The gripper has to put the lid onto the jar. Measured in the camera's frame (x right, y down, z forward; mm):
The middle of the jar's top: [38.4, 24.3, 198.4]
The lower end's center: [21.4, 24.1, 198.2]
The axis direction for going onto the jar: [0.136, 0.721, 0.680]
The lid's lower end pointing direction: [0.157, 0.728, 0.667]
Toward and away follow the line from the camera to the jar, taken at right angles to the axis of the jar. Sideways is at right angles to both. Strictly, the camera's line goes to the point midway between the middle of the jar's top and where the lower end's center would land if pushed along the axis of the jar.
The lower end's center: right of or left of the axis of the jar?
left

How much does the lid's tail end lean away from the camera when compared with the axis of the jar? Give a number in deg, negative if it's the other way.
+1

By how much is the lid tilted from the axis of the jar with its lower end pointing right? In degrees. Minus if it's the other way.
+1

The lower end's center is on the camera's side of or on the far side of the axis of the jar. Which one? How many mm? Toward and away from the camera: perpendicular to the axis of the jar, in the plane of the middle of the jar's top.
1 mm to the camera's side
